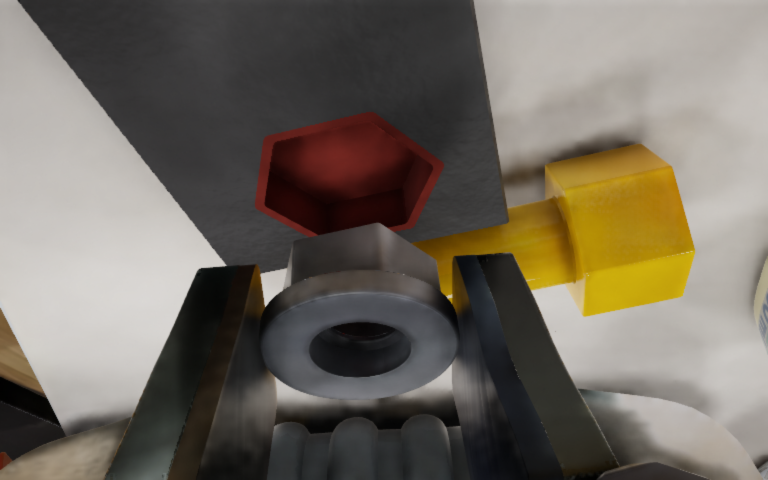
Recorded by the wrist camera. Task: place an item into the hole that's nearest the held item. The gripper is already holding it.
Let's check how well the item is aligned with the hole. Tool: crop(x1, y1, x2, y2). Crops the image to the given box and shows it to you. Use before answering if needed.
crop(190, 20, 590, 420)
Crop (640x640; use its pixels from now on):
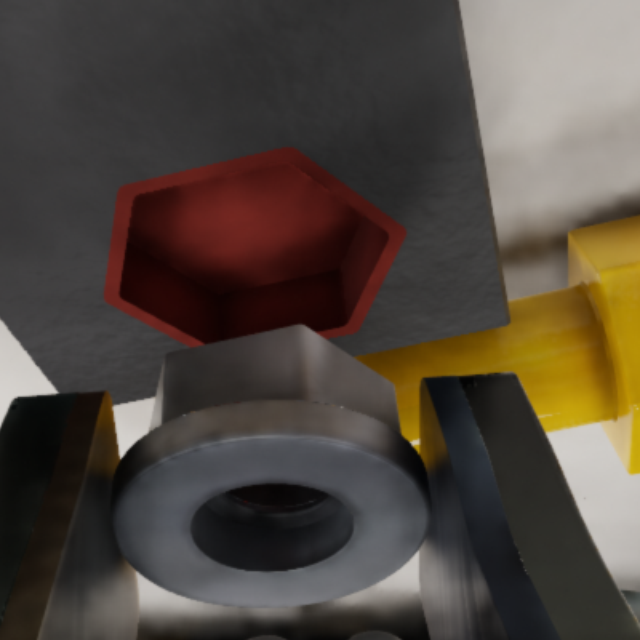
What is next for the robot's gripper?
Tilt the item's tail end 5° to the far side, pivoting on its leading end. Shift the item 3 mm to the near side. Then slide it straight in.
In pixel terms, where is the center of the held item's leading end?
(266, 407)
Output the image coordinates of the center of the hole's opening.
(249, 265)
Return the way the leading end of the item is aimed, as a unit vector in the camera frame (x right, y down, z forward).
[-0.06, -0.75, 0.66]
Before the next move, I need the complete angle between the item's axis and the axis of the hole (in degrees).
5°
